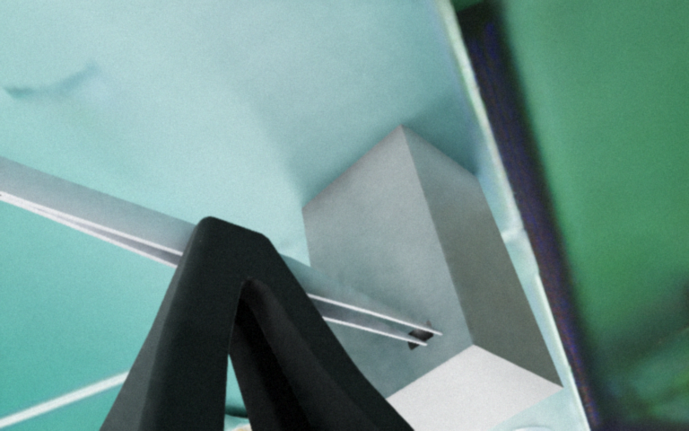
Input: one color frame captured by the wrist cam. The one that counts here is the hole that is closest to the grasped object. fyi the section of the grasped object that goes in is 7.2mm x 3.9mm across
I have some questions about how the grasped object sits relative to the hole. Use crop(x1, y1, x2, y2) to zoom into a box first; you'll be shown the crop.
crop(350, 241, 540, 431)
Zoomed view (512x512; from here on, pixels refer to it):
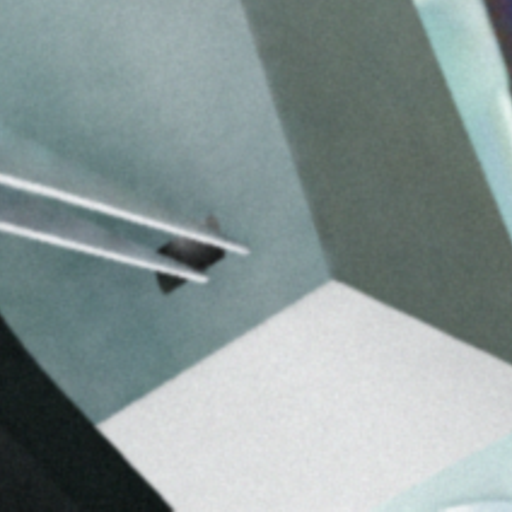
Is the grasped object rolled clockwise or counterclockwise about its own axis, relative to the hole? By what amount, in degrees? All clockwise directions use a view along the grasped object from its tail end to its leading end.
Clockwise, 2°
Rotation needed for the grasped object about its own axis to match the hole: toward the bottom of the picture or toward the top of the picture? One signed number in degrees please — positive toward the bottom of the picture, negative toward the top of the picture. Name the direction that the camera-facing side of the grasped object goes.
-2
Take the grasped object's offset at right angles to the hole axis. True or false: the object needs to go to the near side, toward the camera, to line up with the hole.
False
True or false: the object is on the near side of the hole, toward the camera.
True
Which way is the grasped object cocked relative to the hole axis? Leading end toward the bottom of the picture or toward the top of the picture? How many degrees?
Up, 3°
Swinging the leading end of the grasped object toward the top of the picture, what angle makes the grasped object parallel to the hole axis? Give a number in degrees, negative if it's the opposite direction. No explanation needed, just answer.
-3
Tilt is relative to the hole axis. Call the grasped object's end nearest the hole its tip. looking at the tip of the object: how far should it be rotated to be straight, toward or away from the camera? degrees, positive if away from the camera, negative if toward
+2°
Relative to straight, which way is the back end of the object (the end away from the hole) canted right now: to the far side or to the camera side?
Far side
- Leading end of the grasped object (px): x=226, y=264
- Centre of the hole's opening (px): x=188, y=254
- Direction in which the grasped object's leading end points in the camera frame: [0.74, 0.35, 0.57]
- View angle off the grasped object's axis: 45°
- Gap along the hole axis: 2.9 mm
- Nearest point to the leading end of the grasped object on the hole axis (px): x=167, y=245
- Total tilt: 4°
